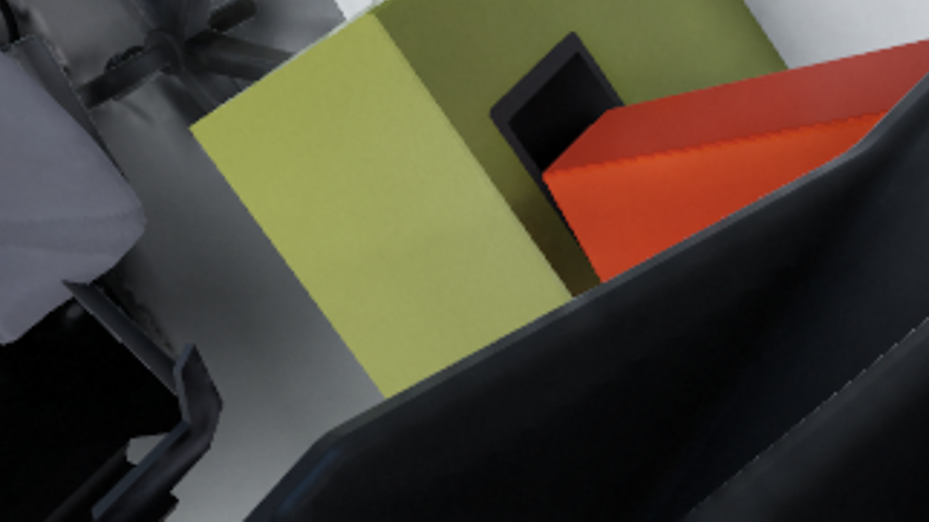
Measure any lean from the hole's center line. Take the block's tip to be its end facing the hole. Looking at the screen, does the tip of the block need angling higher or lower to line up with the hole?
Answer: Lower
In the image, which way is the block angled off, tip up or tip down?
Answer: Tip up
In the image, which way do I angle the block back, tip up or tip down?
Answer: Tip down
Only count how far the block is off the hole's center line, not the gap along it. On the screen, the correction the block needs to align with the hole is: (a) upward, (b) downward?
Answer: (a) upward
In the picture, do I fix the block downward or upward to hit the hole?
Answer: Fix it upward in the picture.
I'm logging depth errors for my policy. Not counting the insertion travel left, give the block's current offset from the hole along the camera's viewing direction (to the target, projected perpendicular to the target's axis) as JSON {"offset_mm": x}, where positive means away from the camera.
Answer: {"offset_mm": -10}
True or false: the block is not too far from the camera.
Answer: True
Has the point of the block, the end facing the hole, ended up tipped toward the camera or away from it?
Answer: Away from it
